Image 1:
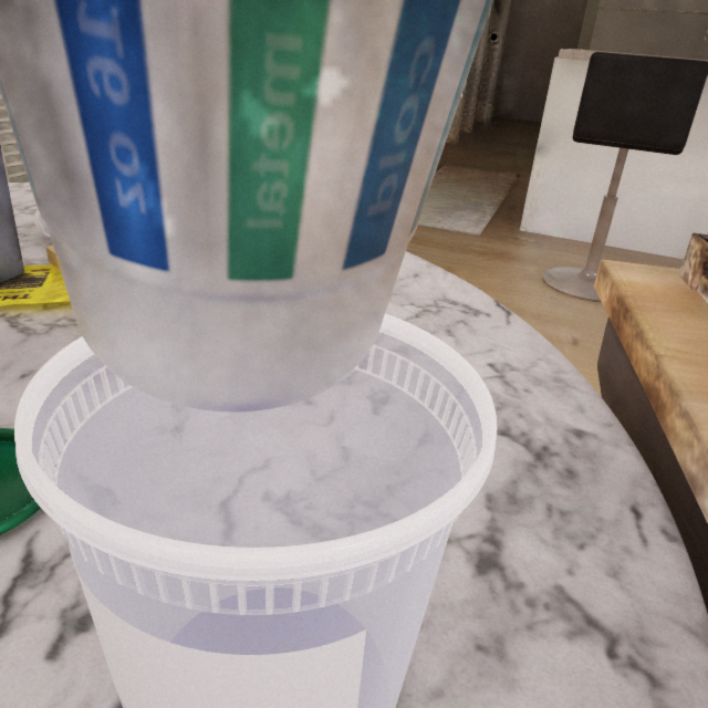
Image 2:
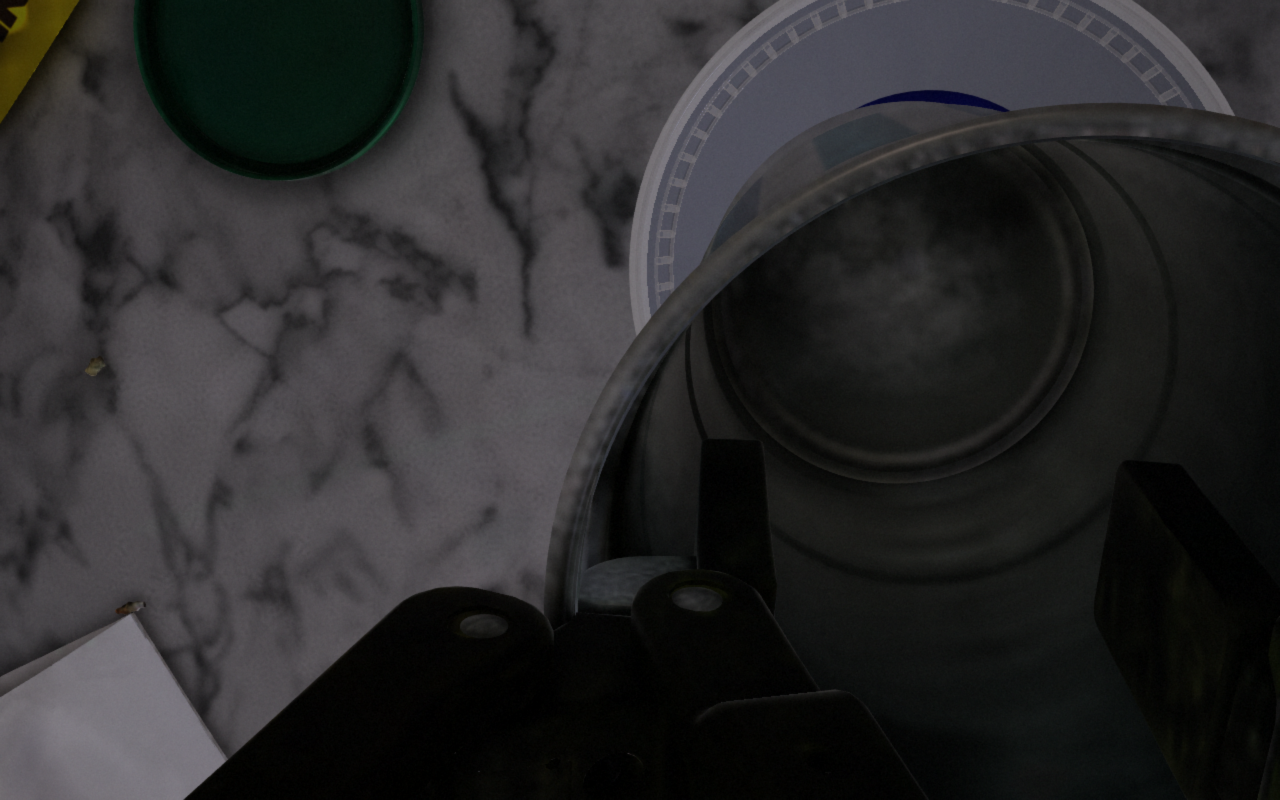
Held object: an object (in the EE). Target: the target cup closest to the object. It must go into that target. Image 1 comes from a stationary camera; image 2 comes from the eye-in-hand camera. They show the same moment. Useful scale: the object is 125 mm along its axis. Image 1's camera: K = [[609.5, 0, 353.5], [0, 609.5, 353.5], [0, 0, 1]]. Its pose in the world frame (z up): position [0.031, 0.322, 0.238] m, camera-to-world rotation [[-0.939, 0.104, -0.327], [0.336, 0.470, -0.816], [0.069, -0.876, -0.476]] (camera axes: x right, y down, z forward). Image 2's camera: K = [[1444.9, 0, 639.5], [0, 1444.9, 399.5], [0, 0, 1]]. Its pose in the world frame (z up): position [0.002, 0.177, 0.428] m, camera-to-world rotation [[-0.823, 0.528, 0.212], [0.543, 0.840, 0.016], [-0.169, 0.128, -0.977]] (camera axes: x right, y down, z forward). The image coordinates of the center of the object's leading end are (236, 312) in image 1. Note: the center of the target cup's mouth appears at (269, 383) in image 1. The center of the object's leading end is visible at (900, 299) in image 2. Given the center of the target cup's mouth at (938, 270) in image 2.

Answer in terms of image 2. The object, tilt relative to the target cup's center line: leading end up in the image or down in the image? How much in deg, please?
Up, 12°

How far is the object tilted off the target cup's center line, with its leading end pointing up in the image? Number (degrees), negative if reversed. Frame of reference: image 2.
12

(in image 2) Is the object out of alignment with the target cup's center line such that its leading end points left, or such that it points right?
Left

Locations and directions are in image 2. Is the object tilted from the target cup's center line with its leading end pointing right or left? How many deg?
Left, 7°

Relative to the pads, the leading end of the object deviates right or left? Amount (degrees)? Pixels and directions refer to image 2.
Right, 1°

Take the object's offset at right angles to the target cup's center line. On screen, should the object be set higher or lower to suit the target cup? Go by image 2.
higher
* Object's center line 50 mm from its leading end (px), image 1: (239, 97)
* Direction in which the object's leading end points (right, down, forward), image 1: [-0.14, 0.74, 0.66]
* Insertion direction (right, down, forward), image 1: [-0.07, 0.88, 0.48]
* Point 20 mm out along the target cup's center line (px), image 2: (942, 275)
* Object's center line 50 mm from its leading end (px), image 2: (946, 393)
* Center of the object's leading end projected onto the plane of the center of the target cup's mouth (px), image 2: (899, 292)
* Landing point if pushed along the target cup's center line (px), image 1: (238, 386)

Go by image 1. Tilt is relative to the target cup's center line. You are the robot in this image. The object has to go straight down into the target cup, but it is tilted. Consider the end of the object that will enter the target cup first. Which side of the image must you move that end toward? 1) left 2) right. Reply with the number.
2

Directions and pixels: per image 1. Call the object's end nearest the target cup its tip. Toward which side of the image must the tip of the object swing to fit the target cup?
Right

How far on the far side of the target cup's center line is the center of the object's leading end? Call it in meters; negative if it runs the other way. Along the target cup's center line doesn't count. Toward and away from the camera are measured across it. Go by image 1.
-0.0011
